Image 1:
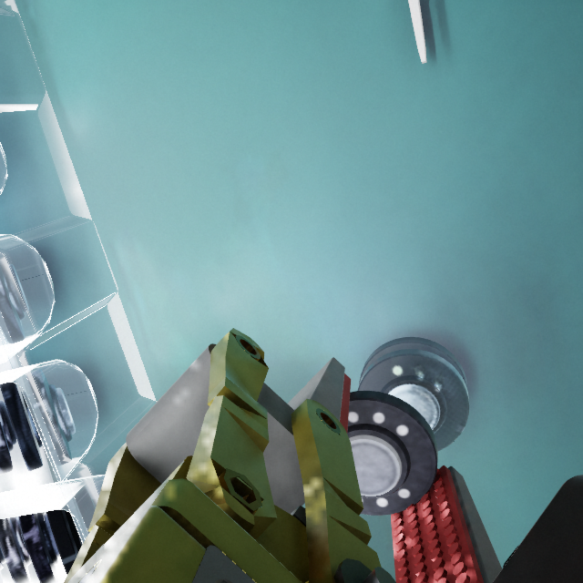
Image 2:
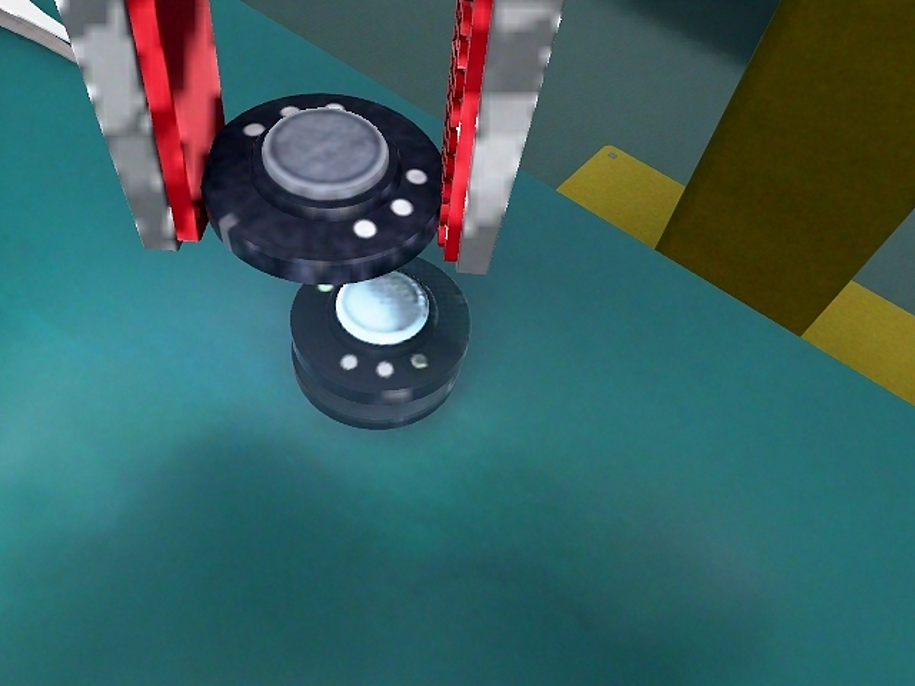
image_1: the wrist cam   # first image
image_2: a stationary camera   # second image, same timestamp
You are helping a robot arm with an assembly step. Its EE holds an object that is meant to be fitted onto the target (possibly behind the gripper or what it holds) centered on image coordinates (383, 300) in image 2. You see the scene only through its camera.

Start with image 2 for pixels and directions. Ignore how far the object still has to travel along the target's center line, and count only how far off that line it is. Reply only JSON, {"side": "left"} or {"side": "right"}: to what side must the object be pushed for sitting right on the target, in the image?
{"side": "right"}
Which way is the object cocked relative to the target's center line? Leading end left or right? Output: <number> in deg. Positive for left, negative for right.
0
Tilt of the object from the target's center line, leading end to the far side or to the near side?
far side
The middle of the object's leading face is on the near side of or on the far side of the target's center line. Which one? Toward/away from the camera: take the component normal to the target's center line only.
near side
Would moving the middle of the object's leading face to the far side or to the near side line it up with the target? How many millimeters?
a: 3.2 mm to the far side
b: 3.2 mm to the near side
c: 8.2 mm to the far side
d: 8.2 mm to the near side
a
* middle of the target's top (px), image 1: (410, 412)
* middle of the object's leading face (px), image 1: (371, 449)
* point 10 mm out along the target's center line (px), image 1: (409, 427)
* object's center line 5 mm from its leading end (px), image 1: (368, 458)
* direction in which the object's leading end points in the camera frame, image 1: [0.23, -0.31, 0.92]
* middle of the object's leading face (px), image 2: (328, 195)
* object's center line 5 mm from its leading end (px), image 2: (327, 170)
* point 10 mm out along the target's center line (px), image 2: (384, 266)
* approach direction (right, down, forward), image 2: [-0.12, 0.57, 0.81]
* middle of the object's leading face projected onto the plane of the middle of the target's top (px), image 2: (333, 313)
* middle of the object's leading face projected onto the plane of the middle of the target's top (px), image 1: (381, 401)
